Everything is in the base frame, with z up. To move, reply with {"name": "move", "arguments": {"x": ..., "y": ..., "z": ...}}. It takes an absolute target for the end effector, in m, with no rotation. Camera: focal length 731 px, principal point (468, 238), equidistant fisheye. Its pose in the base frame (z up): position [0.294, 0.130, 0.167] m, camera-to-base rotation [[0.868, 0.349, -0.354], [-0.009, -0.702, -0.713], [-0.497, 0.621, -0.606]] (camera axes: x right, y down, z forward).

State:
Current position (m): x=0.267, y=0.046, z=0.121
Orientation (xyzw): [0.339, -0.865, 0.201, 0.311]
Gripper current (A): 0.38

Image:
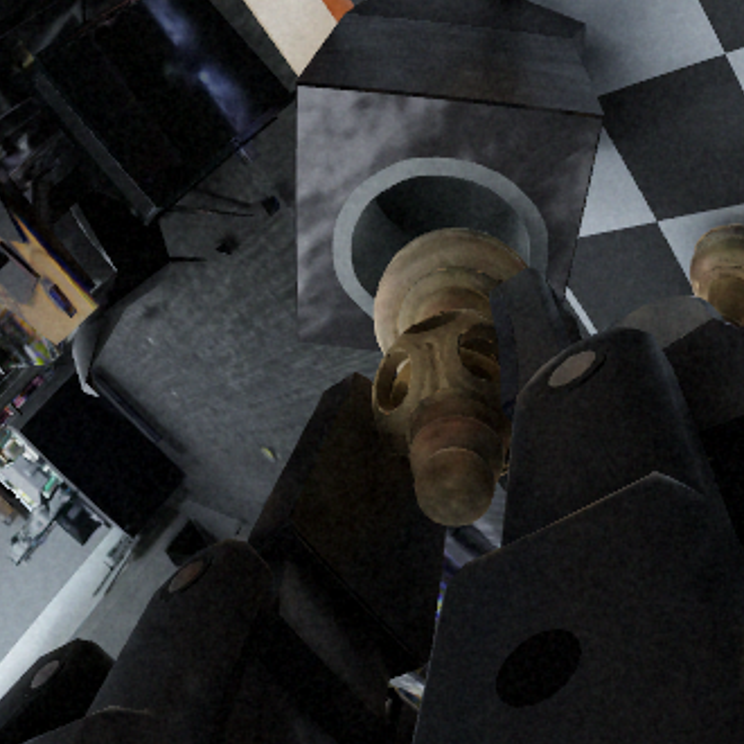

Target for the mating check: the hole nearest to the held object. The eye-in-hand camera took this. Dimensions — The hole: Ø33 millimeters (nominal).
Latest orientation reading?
[0.339, -0.865, 0.201, 0.311]

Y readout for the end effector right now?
0.046 m

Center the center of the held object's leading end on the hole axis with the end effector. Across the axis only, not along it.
{"name": "move", "arguments": {"x": 0.263, "y": 0.052, "z": 0.121}}
